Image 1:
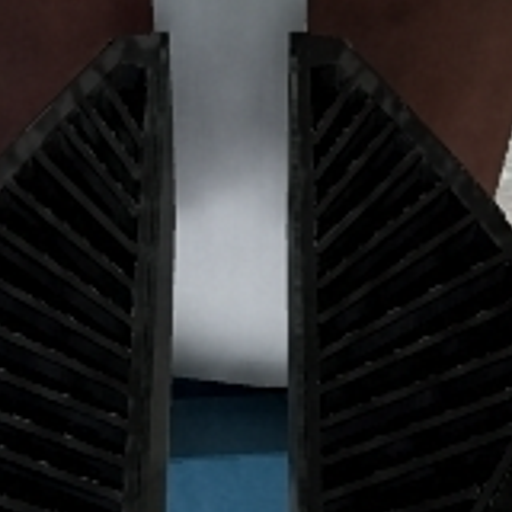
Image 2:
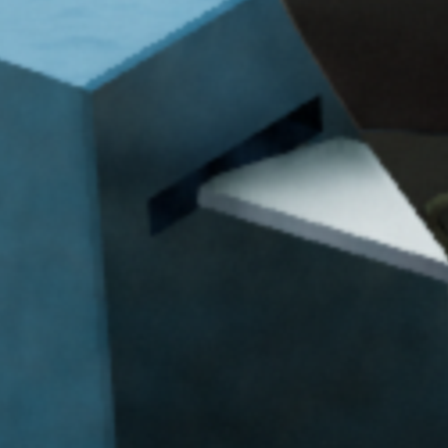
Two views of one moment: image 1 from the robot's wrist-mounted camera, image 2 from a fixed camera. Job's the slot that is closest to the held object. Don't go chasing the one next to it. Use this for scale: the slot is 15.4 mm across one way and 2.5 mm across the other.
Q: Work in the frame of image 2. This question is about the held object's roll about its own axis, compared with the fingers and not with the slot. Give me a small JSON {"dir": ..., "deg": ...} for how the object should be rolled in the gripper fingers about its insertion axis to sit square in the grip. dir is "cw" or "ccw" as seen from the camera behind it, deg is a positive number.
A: {"dir": "ccw", "deg": 6}

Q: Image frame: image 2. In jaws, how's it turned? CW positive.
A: +6°

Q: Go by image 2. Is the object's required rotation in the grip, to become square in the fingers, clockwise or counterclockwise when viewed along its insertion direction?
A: Counterclockwise

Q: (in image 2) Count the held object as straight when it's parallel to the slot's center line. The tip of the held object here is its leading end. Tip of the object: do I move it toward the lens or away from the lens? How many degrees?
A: Away from the lens, 3°

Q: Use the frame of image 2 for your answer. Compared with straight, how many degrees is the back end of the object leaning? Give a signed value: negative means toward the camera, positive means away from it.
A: +3°

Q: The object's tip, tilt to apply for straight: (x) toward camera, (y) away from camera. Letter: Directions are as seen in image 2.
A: y

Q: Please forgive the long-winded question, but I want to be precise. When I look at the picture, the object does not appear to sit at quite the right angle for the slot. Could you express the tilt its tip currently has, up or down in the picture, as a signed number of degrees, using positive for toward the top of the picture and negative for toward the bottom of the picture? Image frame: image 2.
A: -2°

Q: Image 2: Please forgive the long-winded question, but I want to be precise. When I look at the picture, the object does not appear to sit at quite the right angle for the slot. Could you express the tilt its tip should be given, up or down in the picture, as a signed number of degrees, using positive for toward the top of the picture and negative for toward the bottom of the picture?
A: +2°

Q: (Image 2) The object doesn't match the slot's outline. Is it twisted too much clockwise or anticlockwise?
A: clockwise

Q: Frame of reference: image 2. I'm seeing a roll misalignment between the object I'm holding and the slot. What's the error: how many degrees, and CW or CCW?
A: 13° CW

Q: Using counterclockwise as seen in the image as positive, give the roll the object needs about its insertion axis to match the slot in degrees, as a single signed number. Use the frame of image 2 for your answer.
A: 13
